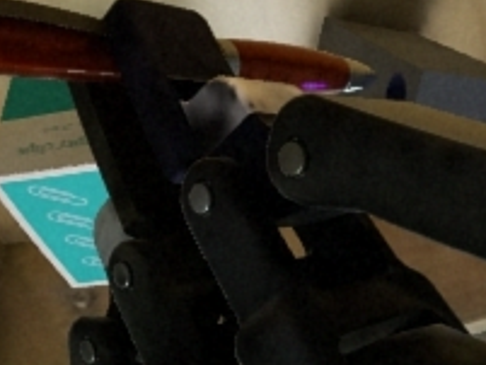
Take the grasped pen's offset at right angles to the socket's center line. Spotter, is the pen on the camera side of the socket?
Yes
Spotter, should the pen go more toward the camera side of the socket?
No
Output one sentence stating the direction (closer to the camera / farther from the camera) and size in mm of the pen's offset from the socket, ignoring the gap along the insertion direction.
The pen is 2.3 mm closer to the camera.
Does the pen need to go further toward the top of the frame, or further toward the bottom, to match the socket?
Further toward the bottom
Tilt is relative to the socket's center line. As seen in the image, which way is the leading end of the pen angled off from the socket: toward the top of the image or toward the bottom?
top
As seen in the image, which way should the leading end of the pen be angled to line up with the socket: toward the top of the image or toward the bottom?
bottom
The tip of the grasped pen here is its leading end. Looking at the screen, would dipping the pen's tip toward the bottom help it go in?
Yes
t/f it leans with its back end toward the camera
true
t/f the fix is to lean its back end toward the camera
false
